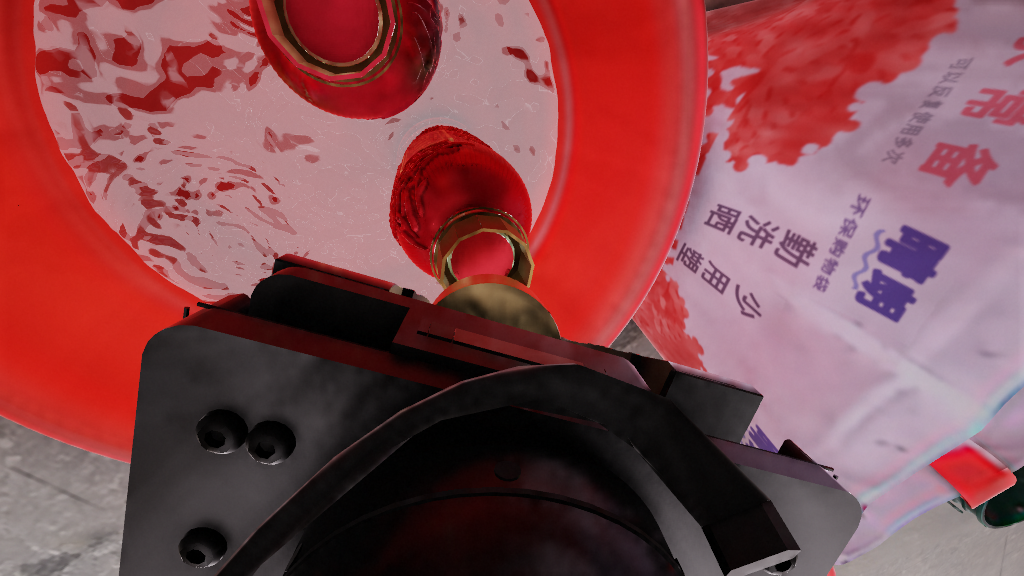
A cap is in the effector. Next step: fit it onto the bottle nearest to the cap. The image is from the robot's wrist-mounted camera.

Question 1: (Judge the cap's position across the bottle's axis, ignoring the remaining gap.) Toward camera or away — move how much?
6.1 mm toward the camera.
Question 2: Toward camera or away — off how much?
6.1 mm away from the camera.
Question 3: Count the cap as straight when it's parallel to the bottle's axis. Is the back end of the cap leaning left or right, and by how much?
Left, 3°
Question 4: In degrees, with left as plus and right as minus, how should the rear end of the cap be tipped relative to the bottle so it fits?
-3°
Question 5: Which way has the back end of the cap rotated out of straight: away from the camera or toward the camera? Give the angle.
Toward the camera, 19°
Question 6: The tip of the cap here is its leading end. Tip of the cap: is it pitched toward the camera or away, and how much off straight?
Away, 19°
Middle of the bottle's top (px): (487, 273)
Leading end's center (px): (487, 336)
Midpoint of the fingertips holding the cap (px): (486, 339)
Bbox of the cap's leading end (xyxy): [423, 273, 550, 395]
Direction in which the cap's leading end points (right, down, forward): [-0.07, -0.19, 0.98]
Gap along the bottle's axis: 0.0353 m
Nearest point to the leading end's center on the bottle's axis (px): (505, 314)
